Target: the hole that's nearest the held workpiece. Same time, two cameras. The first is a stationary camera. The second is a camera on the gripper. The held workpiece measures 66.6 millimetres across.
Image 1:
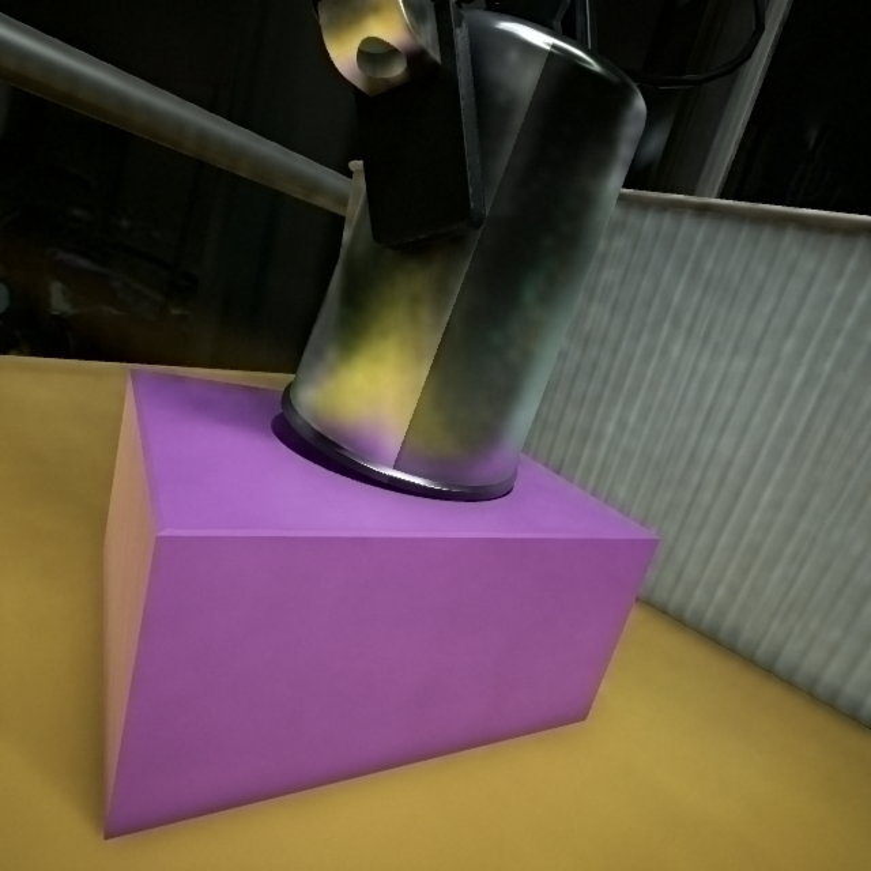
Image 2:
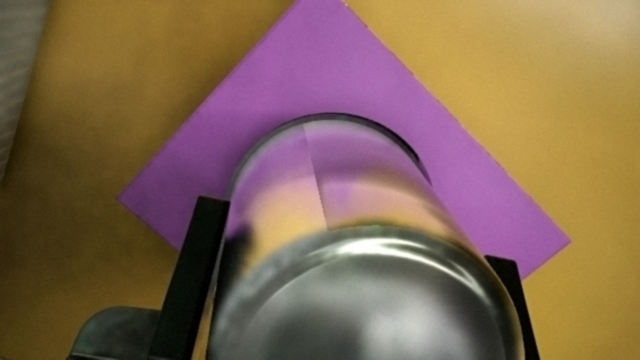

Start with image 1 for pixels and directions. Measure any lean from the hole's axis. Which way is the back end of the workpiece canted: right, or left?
It's canted right.
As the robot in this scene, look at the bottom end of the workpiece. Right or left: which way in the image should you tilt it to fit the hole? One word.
right
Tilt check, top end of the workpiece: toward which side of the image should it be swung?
Left
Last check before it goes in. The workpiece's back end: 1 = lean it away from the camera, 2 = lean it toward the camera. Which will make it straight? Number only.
1
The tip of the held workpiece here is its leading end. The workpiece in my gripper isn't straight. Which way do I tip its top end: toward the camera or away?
Away from the camera.
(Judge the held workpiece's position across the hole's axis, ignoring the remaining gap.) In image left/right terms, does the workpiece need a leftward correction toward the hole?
Yes
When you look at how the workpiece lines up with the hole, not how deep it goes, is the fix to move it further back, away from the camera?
No
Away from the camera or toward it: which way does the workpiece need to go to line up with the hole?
toward
